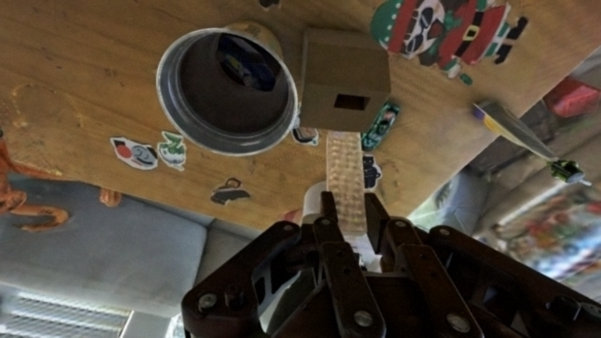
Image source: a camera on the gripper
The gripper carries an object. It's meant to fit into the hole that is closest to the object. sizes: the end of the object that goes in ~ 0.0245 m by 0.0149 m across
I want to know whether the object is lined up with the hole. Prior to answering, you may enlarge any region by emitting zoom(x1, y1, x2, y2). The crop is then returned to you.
zoom(250, 30, 480, 260)
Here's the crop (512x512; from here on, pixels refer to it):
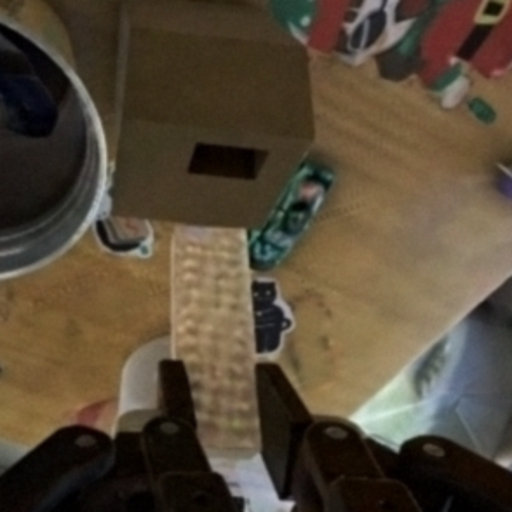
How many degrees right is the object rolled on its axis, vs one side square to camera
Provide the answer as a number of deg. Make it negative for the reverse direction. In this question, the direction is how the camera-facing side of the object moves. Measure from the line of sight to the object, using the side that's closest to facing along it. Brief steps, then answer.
Across its leading end, its midline runs from (172, 237) to (242, 239)
Square to the camera, that would run from (172, 241) to (242, 236)
So it's rolled about 9° right
Answer: 9
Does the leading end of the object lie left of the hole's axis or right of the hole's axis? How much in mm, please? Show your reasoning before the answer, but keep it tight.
Leading end at (207, 238), hole at (226, 162)
Gap along the axis ≈ 32.8 mm
Pushed straight in, it lands at (207, 164)
Its miss has a component of 19.3 px left
Scale that way ≈ 2.73 px/mm
Offset = 19.3 / 2.73 = 7.1 mm
Answer: 7.1 mm left
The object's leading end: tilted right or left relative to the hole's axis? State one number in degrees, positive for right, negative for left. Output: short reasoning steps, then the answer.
Leading end at (207, 238)
50 mm back along its center line: (213, 373)
If it were straight, that would be at (206, 374)
The difference has a component of 6.7 px right
At about 3.25 px/mm, that's 6.7 / 3.25 = 2.1 mm
Its rear end leans asin(2.1 / 50) = 2° that way, so its leading end points left
Answer: -2
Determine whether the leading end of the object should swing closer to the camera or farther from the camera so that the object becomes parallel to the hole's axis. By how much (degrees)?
1 degree closer
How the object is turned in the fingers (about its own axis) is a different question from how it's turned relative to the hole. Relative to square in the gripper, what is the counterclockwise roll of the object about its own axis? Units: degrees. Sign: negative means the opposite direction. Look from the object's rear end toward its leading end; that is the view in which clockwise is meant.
1
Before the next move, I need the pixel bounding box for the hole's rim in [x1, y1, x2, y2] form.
[186, 142, 269, 180]
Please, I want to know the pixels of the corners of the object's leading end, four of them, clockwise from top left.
(174, 225), (246, 227), (238, 250), (170, 249)
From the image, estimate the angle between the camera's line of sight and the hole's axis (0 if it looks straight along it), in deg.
50
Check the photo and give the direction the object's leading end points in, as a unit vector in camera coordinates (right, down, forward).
[0.04, -0.89, 0.45]
